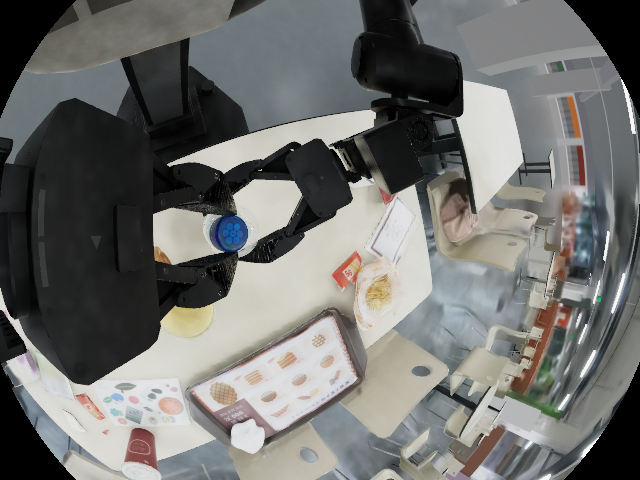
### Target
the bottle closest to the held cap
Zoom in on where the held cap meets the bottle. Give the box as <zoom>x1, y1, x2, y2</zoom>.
<zoom>190, 170, 290, 270</zoom>
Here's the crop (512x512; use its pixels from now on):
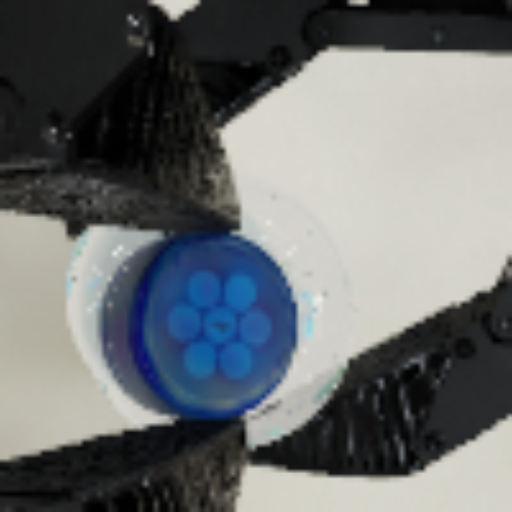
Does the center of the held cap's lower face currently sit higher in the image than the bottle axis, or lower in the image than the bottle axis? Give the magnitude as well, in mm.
Higher, 0.6 mm
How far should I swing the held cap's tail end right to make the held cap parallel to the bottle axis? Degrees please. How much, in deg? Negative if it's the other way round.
-16
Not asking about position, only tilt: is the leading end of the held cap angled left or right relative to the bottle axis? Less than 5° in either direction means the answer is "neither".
Left
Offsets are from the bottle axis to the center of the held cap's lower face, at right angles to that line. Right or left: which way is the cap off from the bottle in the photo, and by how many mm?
Left, 13.2 mm
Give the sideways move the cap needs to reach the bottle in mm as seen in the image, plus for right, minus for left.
+13.2 mm
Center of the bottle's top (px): (245, 322)
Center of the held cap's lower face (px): (182, 326)
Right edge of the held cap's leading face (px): (262, 323)
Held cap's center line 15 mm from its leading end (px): (216, 325)
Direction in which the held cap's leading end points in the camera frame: [-0.71, -0.01, 0.71]
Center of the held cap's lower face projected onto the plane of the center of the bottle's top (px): (175, 322)
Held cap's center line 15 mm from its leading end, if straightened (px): (191, 331)
